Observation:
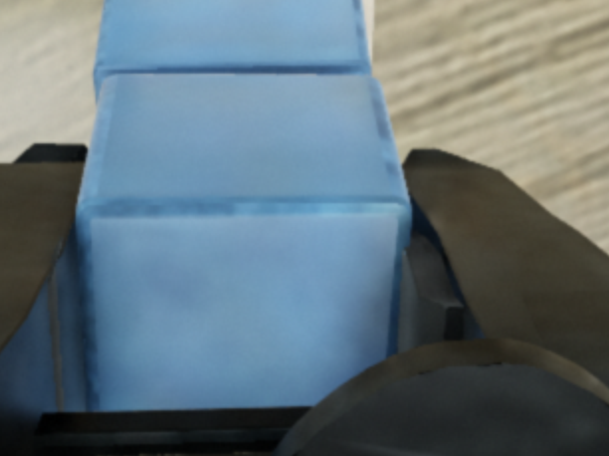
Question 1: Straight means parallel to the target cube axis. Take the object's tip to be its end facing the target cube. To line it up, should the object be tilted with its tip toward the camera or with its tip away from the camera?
Tilt it 11° with its tip toward the camera.

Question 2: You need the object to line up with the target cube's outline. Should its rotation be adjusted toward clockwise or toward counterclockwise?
It should be adjusted toward counterclockwise.

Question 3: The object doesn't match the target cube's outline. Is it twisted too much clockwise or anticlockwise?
clockwise

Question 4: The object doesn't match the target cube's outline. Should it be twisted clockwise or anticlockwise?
anticlockwise

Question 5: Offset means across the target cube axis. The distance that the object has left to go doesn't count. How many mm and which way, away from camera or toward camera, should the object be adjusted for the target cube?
0.9 mm away from the camera.
